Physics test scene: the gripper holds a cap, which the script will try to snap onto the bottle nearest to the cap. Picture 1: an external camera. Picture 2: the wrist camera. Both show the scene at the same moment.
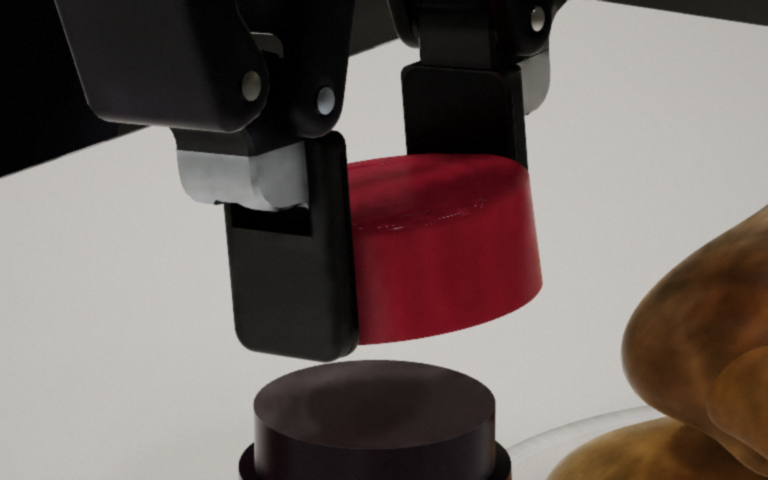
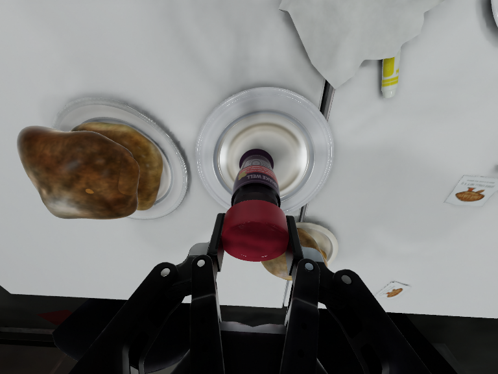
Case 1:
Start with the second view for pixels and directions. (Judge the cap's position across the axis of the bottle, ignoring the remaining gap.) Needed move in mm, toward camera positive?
-5.0 mm
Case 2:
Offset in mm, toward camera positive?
5.0 mm
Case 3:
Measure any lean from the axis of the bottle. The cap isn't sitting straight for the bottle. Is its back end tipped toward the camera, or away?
Away
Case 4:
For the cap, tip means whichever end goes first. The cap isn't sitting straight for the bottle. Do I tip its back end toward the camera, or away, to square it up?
Toward
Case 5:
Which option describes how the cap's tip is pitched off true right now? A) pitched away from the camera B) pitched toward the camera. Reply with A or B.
B
